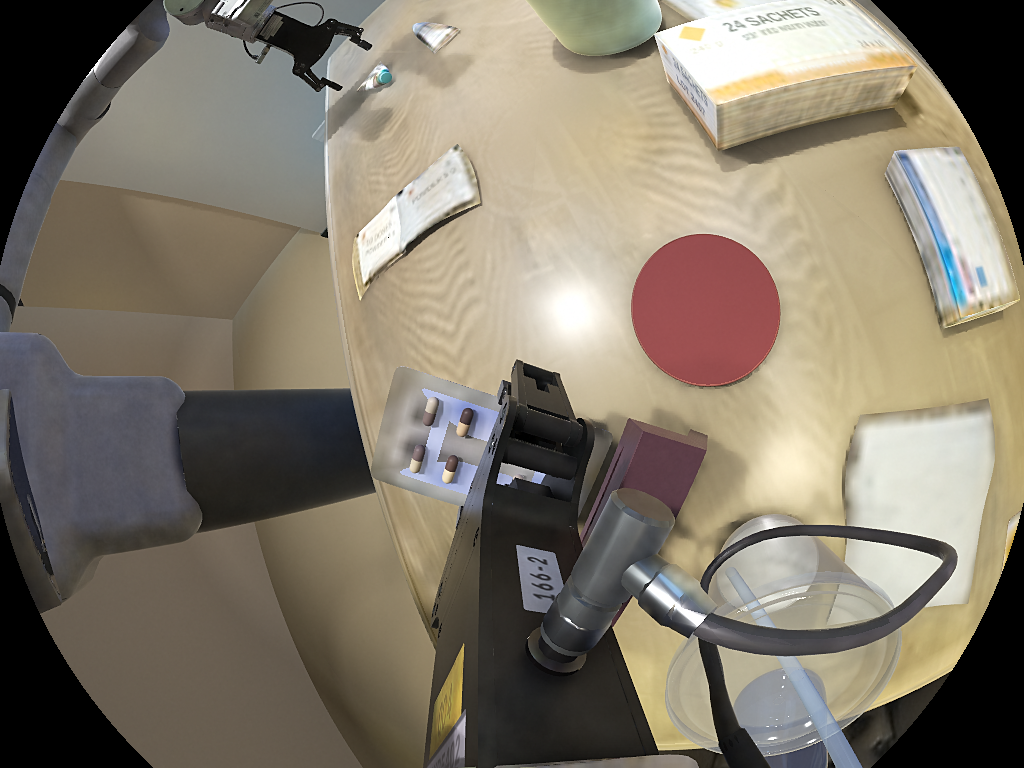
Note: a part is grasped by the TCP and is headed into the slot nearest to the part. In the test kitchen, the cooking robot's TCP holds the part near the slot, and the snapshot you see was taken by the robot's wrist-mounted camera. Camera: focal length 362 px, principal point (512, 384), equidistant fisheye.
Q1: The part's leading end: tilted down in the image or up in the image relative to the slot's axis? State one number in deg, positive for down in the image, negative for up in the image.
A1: -1

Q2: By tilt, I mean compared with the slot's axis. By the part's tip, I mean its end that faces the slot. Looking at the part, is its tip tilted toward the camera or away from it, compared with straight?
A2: away

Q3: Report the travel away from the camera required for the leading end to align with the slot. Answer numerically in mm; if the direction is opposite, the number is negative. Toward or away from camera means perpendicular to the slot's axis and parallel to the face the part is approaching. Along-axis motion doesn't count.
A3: -9.6

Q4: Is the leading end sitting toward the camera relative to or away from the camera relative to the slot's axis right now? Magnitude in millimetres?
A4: Away, 9.6 mm

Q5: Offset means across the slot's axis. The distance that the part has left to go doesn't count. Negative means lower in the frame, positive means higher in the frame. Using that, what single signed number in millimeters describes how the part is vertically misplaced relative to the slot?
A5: +6.9 mm

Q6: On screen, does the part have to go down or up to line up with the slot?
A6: Down
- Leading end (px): (592, 486)
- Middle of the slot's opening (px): (600, 502)
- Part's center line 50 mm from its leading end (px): (498, 460)
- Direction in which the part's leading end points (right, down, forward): [0.94, 0.31, 0.12]
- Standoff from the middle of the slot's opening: 2.9 mm
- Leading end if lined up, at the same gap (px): (594, 500)
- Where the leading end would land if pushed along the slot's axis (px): (597, 487)
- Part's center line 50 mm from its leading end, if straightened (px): (497, 458)
